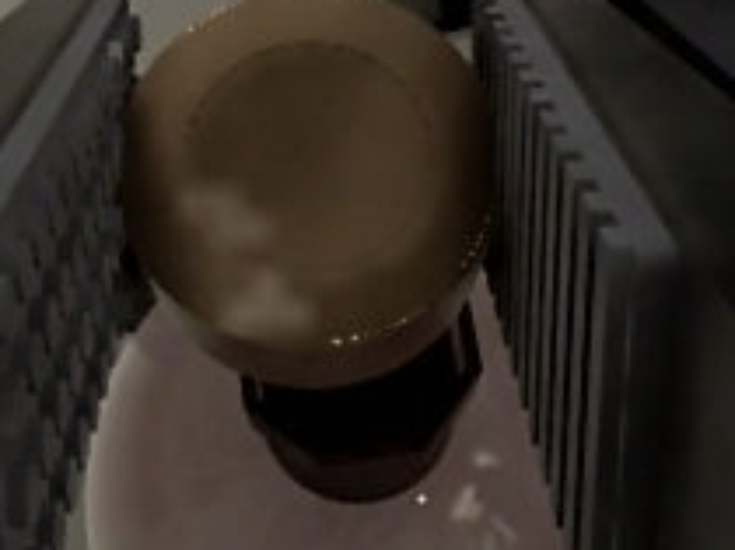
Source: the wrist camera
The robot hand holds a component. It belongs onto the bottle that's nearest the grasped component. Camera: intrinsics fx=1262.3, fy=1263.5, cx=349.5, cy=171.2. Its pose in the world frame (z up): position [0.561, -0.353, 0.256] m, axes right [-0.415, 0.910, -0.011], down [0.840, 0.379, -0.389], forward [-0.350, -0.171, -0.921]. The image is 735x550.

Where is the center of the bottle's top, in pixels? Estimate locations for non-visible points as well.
(357,339)

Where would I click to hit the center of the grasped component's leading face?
(314,218)

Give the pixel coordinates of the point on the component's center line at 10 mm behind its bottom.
(310,176)

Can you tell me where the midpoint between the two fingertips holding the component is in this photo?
(309,115)

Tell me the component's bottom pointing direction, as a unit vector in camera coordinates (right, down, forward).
[0.00, 0.36, 0.93]

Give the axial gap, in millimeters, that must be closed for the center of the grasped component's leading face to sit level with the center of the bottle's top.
14 mm

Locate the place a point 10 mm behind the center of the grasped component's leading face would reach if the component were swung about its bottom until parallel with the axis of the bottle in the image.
(309,173)

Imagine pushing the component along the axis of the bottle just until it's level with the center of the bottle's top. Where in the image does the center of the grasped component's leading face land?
(319,272)

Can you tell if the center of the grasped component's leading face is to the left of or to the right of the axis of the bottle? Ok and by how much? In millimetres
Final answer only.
3 mm left

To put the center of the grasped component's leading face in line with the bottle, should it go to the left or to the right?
right

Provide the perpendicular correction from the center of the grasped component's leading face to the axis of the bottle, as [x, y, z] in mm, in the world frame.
[4.5, 5.9, 0.0]

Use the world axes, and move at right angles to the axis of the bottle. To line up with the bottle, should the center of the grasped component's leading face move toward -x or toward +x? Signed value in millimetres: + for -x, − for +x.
-4

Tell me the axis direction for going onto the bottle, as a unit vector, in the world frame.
[0.00, 0.00, -1.00]

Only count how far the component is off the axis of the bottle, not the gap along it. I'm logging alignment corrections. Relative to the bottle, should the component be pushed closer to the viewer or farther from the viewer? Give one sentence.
It should be pushed closer to the viewer.

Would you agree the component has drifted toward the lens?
No
